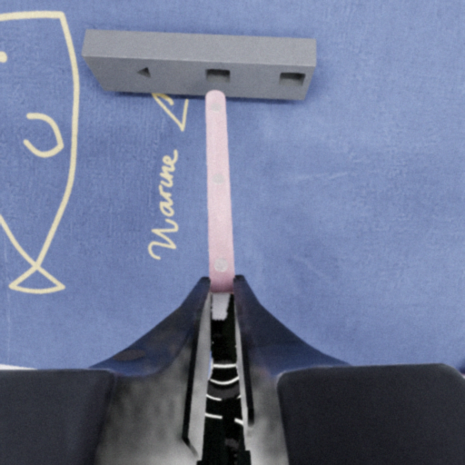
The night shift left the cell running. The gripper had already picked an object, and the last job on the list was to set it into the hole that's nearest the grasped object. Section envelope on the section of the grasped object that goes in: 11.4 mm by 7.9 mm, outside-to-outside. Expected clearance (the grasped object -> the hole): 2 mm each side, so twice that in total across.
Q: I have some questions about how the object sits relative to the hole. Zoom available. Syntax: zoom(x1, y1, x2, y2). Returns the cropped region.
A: zoom(160, 60, 290, 190)
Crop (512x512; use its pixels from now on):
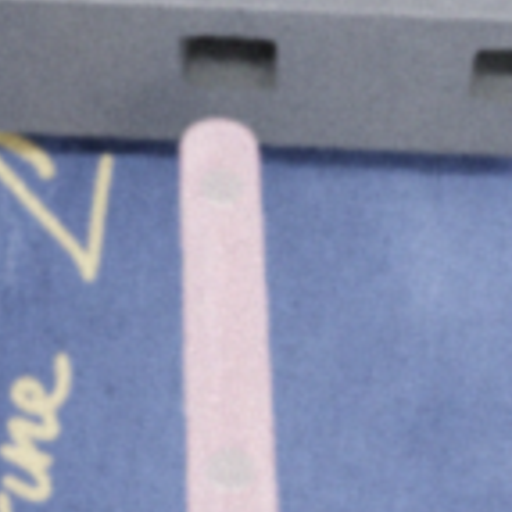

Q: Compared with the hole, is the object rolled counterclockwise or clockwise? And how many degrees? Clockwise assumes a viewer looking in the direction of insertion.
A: Clockwise, 5.6°

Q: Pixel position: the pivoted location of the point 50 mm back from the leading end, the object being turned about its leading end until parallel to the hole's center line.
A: x=191, y=447

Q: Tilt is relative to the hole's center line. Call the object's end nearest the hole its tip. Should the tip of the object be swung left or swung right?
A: It should be swung right.

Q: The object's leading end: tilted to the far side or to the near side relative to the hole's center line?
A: Far side

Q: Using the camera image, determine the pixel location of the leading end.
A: x=218, y=136

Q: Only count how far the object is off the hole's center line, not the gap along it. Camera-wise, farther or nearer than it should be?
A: Nearer

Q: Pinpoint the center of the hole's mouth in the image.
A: x=228, y=64

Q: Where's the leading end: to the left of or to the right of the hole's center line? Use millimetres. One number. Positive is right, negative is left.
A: -1

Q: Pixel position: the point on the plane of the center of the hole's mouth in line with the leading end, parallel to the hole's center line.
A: x=227, y=25

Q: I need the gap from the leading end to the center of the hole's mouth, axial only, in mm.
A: 19 mm

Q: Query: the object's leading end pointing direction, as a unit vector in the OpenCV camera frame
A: [-0.05, -0.94, 0.34]
